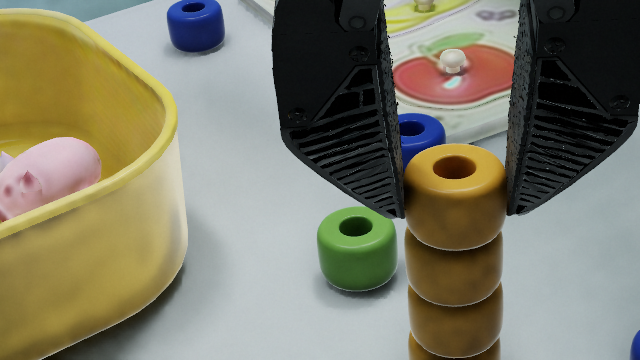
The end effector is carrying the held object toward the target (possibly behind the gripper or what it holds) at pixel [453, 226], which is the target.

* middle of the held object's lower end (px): (455, 224)
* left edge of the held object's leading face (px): (407, 225)
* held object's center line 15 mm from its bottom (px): (454, 179)
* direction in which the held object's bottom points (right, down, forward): [0.08, 0.83, 0.55]
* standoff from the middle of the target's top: 2 mm
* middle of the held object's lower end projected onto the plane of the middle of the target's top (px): (455, 231)
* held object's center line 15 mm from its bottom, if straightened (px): (454, 179)
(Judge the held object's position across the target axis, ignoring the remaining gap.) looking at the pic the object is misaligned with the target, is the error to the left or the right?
to the right
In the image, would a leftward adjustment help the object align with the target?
Yes
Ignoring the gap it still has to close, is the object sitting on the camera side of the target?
Yes
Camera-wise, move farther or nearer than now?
Farther
